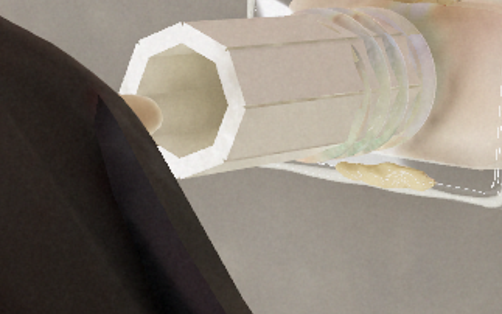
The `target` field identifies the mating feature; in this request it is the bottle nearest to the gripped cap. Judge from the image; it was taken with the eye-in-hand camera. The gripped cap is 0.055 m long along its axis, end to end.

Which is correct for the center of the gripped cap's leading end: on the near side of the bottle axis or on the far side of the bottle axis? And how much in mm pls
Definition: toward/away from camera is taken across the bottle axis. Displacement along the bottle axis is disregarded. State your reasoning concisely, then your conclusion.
Leading end at (142, 108), bottle at (181, 100)
Gap along the axis ≈ 5.3 mm
Pushed straight in, it lands at (187, 103)
Its miss has a component of 5.7 px to the near side
Scale that way ≈ 11.21 px/mm
Offset = 5.7 / 11.21 = 0.5 mm
Answer: 0.5 mm to the near side
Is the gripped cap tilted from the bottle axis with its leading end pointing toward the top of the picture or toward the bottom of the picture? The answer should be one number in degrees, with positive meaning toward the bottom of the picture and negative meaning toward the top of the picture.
-8
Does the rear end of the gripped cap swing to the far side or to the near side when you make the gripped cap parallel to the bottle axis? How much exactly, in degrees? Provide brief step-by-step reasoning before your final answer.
Leading end at (142, 108)
10 mm back along its center line: (95, 136)
If it were straight, that would be at (48, 120)
The difference has a component of 38.1 px to the near side
At about 11.8 px/mm, that's 38.1 / 11.8 = 3.2 mm
Its rear end leans asin(3.2 / 10) = 19° that way, so its leading end points to the far side
Answer: 19° to the far side
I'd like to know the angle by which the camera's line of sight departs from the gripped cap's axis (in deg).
21
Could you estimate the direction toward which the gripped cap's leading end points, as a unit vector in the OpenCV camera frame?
[0.31, -0.13, 0.94]
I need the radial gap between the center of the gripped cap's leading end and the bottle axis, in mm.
0.6
